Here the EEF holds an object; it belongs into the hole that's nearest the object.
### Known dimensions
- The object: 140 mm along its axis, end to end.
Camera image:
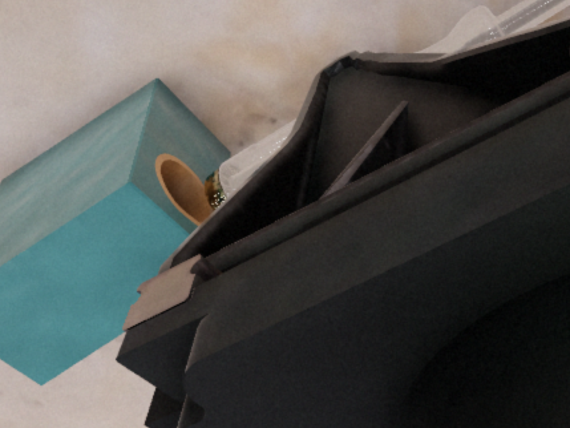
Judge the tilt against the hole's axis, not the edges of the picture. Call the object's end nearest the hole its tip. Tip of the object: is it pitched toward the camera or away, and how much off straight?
Away, 6°
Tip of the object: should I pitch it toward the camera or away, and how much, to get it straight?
Toward, 6°
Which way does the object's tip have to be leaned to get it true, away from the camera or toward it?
Toward
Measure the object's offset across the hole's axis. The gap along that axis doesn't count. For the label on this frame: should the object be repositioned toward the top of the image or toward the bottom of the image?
Top
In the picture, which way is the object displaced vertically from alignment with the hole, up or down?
Down
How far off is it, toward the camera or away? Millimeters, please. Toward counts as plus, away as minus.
-5.0 mm
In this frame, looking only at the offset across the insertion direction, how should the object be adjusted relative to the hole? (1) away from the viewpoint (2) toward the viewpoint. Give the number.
2
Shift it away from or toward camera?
Toward
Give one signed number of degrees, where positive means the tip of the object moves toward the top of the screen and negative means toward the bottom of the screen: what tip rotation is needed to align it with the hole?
-2
